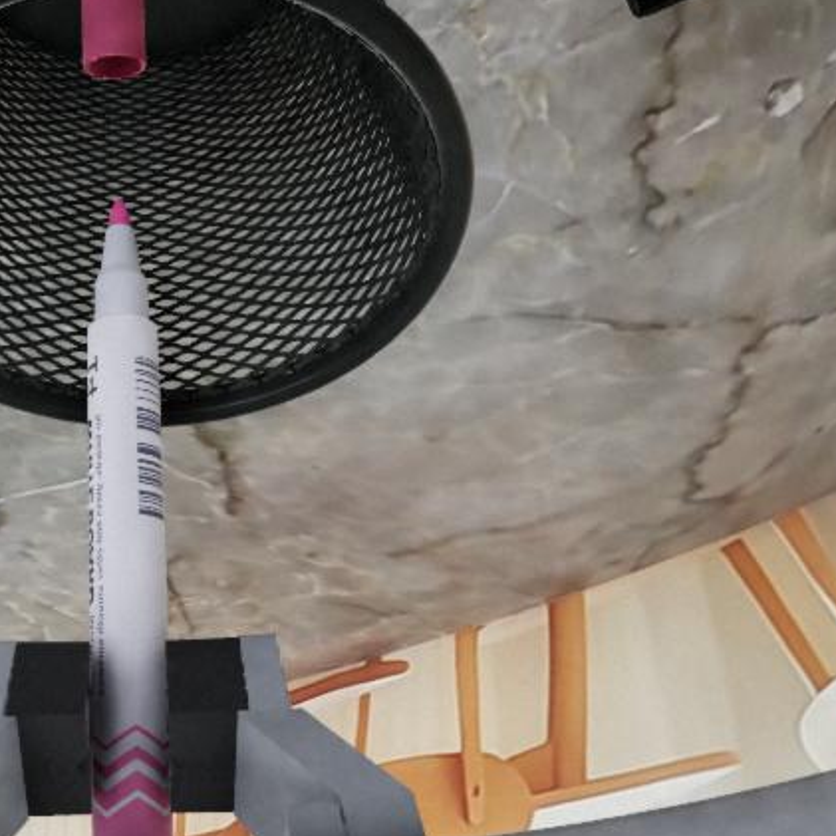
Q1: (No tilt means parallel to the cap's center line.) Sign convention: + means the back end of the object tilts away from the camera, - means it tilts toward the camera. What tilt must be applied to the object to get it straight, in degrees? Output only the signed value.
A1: +17

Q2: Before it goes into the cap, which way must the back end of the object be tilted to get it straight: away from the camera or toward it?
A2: The back end must be tilted 17° away from the camera.

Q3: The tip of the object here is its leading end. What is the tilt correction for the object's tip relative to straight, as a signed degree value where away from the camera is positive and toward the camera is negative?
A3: -17°

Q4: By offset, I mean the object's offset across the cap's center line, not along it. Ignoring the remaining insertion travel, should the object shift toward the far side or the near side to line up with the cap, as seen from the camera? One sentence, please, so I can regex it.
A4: It should shift toward the near side.
